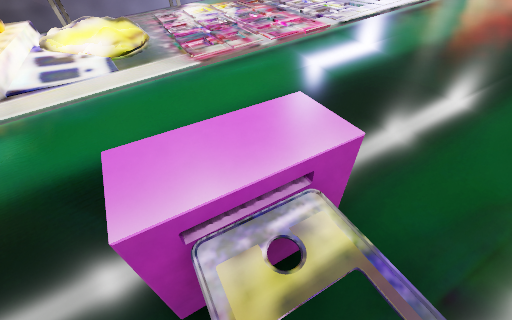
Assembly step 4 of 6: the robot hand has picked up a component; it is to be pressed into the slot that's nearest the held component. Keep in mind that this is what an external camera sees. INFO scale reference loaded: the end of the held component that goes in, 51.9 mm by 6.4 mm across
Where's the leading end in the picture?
(258, 215)
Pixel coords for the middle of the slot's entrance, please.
(254, 205)
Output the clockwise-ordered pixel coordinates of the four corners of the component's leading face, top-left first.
(190, 241), (312, 185), (310, 195), (194, 251)
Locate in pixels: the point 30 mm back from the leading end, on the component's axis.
(309, 295)
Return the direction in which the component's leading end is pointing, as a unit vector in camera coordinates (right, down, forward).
[-0.48, -0.58, 0.66]
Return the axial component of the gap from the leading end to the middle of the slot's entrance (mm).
1.8 mm
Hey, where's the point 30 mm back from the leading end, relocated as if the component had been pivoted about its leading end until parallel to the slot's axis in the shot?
(310, 295)
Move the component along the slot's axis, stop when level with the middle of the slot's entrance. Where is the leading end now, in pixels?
(255, 212)
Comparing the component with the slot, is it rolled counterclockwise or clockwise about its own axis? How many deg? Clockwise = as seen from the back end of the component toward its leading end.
Clockwise, 1°
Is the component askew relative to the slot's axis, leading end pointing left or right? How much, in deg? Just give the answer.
Right, 1°
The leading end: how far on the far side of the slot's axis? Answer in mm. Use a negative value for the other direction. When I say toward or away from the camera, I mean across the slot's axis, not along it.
+4.6
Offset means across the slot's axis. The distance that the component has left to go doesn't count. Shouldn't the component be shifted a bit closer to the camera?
Yes
